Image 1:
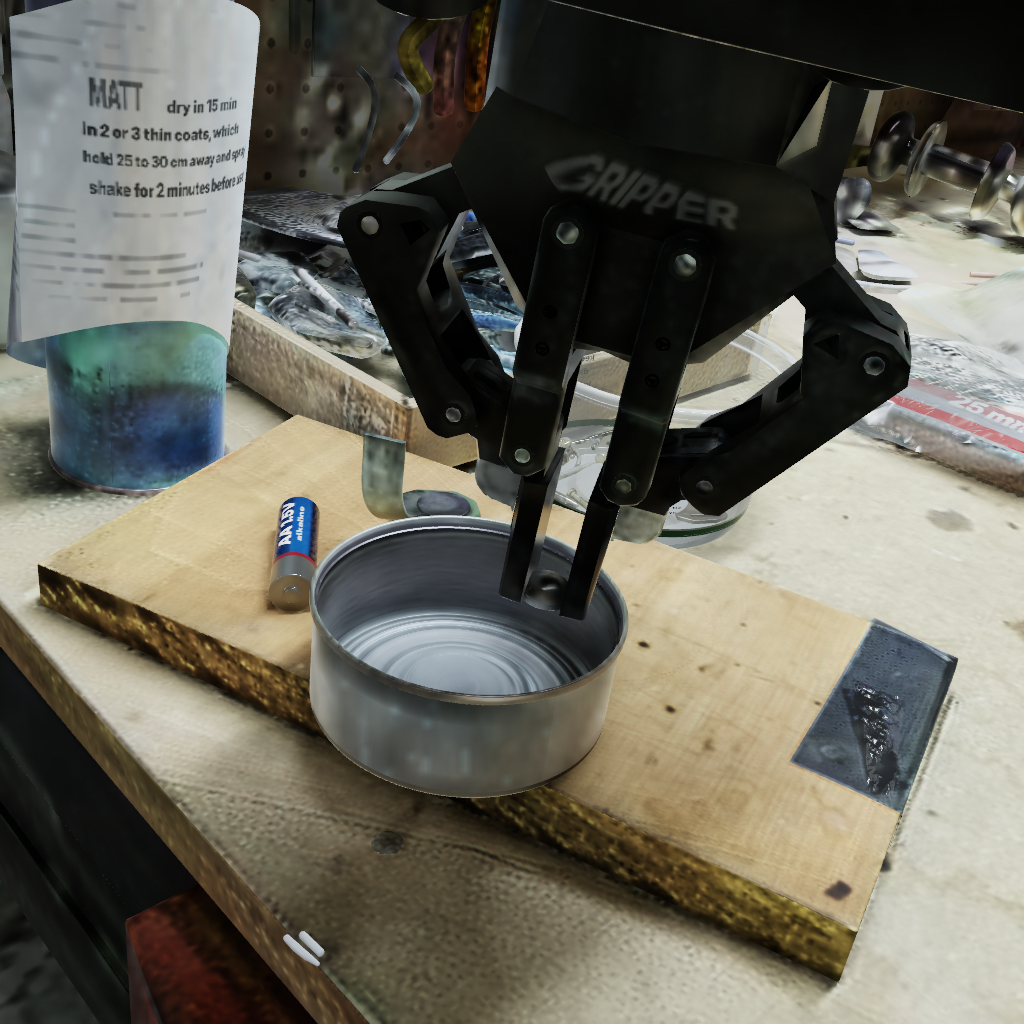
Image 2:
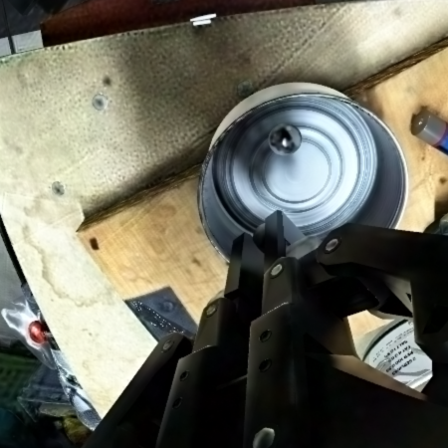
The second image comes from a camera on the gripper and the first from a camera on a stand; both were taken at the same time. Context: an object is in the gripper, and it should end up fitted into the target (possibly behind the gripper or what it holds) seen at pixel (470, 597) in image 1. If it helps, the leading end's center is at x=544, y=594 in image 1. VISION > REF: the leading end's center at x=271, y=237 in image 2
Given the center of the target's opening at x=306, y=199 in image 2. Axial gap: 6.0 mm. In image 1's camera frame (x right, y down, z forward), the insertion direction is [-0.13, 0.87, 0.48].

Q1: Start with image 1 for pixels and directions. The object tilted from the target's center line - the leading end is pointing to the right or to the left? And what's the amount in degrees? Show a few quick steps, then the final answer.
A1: Leading end at x=544, y=594
10 mm back along its center line: x=552, y=564
If it were straight, that would be at x=550, y=562
The difference has a component of 2.5 px to the right
At about 3.83 px/mm, that's 2.5 / 3.83 = 0.7 mm
Its rear end leans asin(0.7 / 10) = 4° that way, so its leading end points to the left
Answer: 4° left
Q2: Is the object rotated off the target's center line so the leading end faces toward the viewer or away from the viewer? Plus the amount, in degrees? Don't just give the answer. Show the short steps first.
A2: Leading end at x=544, y=594
10 mm back along its center line: x=552, y=564
If it were straight, that would be at x=550, y=562
The difference has a component of 0.9 px toward the viewer
At about 1.96 px/mm, that's 0.9 / 1.96 = 0.5 mm
Its rear end leans asin(0.5 / 10) = 3° that way, so its leading end points away from the viewer
Answer: 3° away
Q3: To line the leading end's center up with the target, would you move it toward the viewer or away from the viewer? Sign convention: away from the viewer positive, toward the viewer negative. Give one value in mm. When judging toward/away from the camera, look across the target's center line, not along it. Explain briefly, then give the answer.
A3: Image 1: leading end at x=544, y=594, target at x=470, y=597
Image 2: leading end at x=271, y=237, target at x=306, y=199
Let g be the gap along the axis, d the offset away from image 1's camera, and s the offset to the right in image 1
s ≈ 19.5 mm
In image 1 it looks 3.3 mm out along the axis: 0.84 g + 0.54 d - 0.02 s = 3.3
In image 2 it looks -18.2 mm across the axis (right is positive): 0.5 d - 0.87 s = -18.2
Solving: g = 6.0 mm, d = -2.5 mm
Answer: 2.5
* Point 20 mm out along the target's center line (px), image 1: x=479, y=533
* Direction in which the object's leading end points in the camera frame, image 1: [-0.19, 0.83, 0.52]
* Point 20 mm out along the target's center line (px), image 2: x=315, y=223
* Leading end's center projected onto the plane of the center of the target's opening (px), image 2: x=269, y=230
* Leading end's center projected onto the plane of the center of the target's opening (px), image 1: x=541, y=613
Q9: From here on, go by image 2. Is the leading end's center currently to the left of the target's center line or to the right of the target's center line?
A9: Left
